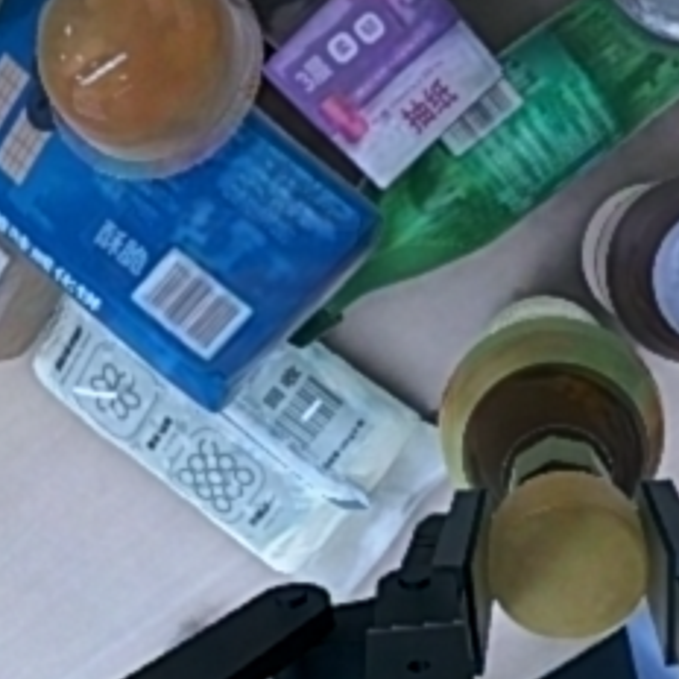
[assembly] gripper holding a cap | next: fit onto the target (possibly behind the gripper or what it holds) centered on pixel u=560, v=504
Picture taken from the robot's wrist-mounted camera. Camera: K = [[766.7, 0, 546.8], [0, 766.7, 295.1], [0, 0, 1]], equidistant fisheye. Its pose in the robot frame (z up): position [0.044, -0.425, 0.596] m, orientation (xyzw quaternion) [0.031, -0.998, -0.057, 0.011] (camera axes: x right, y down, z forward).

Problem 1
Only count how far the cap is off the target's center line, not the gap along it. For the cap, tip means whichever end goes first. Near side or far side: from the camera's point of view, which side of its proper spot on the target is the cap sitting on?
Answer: Near side

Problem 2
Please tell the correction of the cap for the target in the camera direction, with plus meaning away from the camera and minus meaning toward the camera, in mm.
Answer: +2 mm

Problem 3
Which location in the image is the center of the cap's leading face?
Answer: (565, 537)

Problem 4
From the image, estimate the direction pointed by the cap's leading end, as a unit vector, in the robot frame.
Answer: [0.00, -0.05, -1.00]

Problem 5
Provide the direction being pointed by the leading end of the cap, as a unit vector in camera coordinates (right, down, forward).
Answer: [-0.02, -0.16, 0.99]

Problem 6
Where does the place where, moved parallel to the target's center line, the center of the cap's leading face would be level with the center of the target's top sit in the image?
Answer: (561, 496)

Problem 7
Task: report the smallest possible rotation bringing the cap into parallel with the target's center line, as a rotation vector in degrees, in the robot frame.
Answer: [3, 0, 0]

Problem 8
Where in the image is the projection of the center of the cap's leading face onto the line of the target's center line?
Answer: (564, 546)

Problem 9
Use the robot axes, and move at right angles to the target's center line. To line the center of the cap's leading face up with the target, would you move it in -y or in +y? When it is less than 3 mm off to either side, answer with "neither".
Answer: neither

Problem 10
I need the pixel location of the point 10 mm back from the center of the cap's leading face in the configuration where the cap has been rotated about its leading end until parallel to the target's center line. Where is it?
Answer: (567, 559)

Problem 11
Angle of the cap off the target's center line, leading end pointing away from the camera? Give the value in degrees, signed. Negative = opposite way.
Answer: -3

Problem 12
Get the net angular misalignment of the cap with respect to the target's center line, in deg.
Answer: 3
